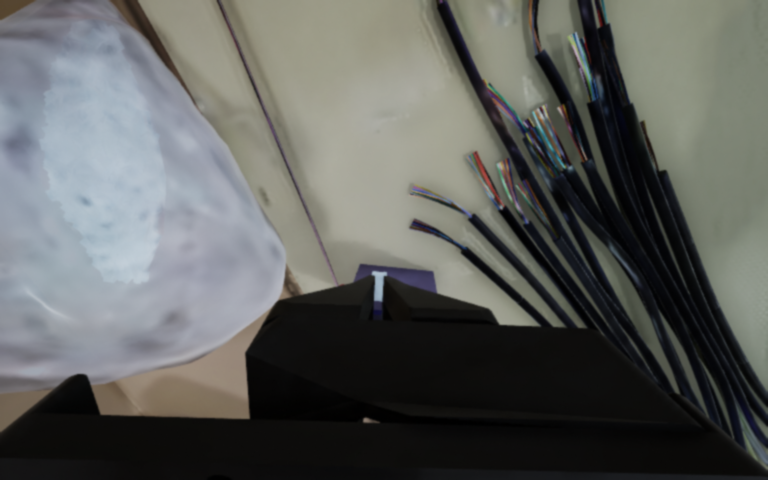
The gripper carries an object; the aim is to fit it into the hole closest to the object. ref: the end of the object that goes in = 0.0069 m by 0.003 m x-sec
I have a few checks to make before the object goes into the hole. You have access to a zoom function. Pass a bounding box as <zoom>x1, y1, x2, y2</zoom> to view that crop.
<zoom>330, 250, 430, 350</zoom>
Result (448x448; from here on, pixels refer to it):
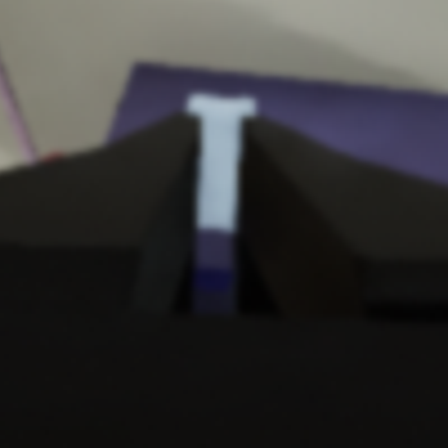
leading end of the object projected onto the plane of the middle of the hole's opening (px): [210, 286]
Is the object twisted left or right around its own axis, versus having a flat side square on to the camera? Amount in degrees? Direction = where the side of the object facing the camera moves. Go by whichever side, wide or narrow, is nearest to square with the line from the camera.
Can't tell exactly from this view: probably between 10.0° left and 19.0° right. I'd look again from closer, or from another side.
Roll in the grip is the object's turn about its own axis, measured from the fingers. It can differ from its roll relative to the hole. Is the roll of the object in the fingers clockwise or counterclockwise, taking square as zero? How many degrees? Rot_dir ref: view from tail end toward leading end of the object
Can't tell exactly from this view: somewhere between 31.0° clockwise and 1.0° clockwise. A closer look or another angle would help.
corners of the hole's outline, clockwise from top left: [158, 262], [233, 270], [230, 292], [153, 283]
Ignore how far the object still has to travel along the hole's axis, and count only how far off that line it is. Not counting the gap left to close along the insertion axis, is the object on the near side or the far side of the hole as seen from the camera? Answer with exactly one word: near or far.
near
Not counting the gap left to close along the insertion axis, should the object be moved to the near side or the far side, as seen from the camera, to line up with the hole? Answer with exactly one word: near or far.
far
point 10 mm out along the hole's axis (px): [200, 192]
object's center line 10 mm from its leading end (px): [222, 138]
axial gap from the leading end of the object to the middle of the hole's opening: 7 mm
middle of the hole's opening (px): [193, 277]
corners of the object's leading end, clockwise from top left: [184, 215], [249, 223], [247, 237], [180, 229]
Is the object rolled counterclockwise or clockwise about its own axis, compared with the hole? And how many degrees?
Unclear from this view: probably between 23.0° clockwise and 6.0° counterclockwise. I'd look again from closer, or from another side.
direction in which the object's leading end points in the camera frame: [-0.08, 0.95, 0.32]
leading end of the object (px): [215, 226]
